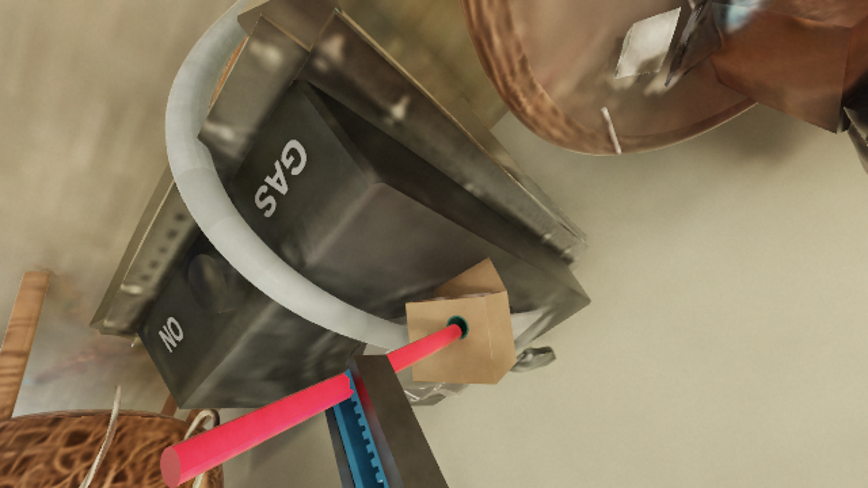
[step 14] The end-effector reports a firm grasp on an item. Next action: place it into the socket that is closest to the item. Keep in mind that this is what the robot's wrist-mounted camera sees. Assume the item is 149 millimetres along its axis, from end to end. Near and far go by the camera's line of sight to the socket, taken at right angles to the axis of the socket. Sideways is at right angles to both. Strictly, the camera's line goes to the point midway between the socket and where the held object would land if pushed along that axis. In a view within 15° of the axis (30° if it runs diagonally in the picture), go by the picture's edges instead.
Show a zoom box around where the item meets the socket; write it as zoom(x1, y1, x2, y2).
zoom(390, 260, 530, 400)
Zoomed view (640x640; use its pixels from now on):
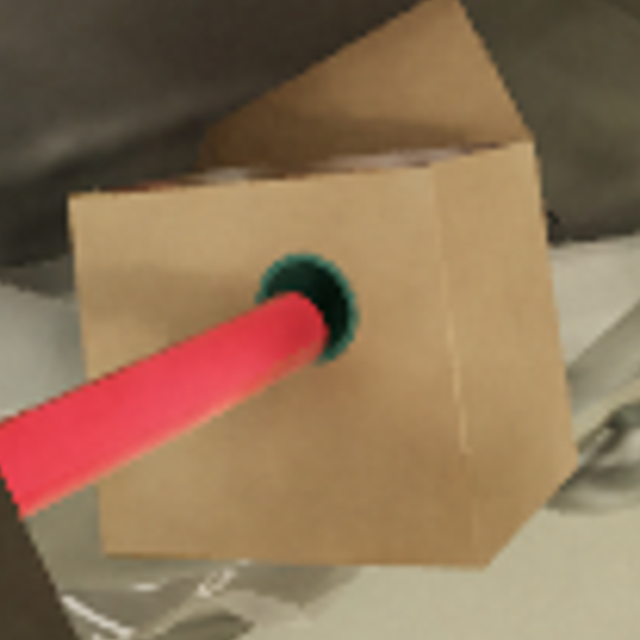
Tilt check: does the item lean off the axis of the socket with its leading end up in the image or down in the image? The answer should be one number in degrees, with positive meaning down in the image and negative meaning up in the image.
-1
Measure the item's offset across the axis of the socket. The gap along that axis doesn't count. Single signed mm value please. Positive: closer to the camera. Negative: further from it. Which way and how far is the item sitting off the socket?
-2.1
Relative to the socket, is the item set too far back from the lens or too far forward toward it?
Too far back from the lens, 2.1 mm.
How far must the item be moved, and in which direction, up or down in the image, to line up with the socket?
1.9 mm up
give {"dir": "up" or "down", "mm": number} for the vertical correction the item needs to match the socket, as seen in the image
{"dir": "up", "mm": 1.9}
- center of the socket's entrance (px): (306,308)
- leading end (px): (291,330)
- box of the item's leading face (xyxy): [257, 293, 325, 367]
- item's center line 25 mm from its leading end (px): (209,369)
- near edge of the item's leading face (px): (322,317)
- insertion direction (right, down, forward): [0.46, 0.07, 0.88]
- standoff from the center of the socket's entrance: 2.8 mm
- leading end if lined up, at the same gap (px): (298,311)
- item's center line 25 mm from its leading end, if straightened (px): (207,367)
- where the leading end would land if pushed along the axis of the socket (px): (299,327)
